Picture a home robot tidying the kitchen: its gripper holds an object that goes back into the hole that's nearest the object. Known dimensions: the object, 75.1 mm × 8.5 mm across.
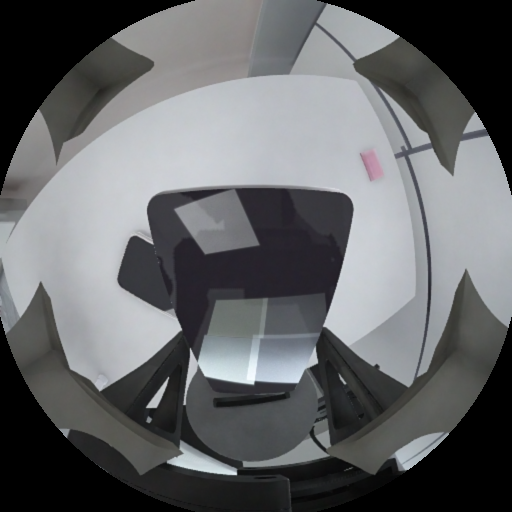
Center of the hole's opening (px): (251, 399)
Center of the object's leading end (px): (253, 390)
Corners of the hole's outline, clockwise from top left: (212, 397), (288, 388), (290, 397), (213, 407)
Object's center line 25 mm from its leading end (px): (253, 380)
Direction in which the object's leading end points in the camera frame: [0.00, 0.88, 0.47]
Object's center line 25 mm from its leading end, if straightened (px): (254, 382)
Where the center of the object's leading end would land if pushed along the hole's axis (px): (253, 394)

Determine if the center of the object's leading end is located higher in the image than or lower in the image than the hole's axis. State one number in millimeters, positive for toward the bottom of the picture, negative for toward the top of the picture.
-6.0

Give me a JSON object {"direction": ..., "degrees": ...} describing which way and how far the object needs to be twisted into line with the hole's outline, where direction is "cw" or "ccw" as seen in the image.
{"direction": "ccw", "degrees": 8}

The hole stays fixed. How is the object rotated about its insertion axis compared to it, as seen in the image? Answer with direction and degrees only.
clockwise 8 degrees

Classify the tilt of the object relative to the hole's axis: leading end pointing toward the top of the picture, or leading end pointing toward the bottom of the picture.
Down
